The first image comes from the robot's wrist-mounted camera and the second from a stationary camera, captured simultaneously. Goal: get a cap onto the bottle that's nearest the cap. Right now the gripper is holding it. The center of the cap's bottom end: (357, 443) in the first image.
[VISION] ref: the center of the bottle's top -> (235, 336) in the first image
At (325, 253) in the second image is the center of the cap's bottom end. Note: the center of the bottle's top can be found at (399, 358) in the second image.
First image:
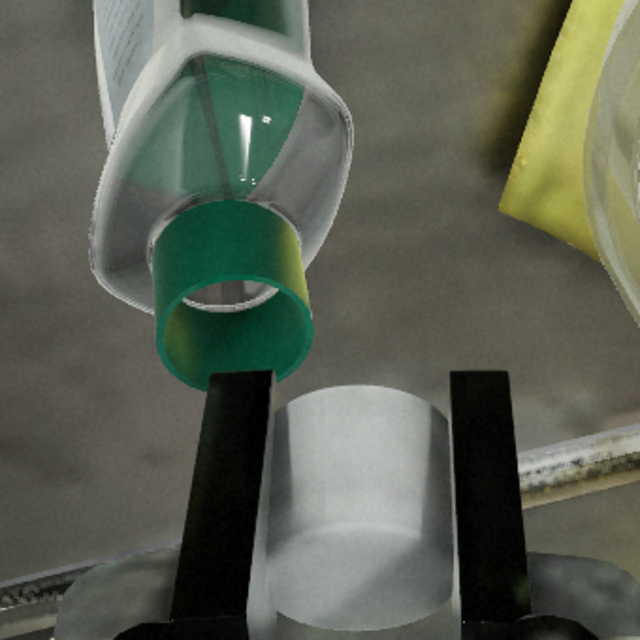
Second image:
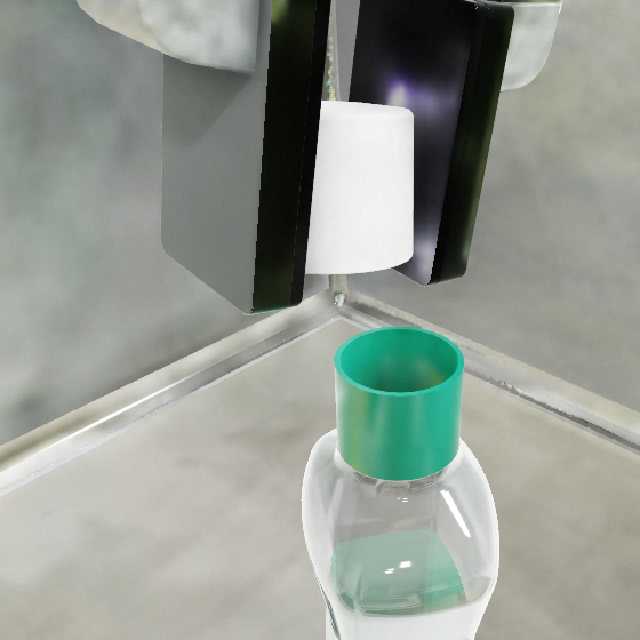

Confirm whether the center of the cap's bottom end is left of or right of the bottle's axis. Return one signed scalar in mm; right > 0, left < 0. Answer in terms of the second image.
-10.2

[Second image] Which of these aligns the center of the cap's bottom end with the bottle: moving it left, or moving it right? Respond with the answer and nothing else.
Right

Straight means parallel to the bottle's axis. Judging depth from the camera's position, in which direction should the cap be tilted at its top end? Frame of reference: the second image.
Toward the camera's position

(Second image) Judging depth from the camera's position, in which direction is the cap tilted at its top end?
Away from the camera's position

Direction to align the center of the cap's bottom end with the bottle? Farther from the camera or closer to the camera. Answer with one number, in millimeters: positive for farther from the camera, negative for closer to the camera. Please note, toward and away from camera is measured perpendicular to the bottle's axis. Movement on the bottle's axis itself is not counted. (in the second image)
+7.6

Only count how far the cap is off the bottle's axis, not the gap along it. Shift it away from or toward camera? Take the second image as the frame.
Away
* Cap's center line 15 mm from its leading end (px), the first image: (358, 554)
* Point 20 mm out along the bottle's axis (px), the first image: (248, 446)
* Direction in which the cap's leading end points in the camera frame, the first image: [-0.03, -0.75, 0.66]
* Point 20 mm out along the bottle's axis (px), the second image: (400, 240)
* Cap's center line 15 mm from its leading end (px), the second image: (323, 136)
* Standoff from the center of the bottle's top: 21.7 mm
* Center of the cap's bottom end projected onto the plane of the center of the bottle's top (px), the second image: (331, 387)
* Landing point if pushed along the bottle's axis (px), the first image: (334, 326)

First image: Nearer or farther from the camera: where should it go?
nearer

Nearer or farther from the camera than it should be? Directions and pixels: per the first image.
farther

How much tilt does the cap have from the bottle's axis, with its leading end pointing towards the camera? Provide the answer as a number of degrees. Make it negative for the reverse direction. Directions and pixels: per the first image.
+8.9

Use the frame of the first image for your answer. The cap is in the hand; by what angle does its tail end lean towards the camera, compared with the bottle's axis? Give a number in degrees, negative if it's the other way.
-8.9
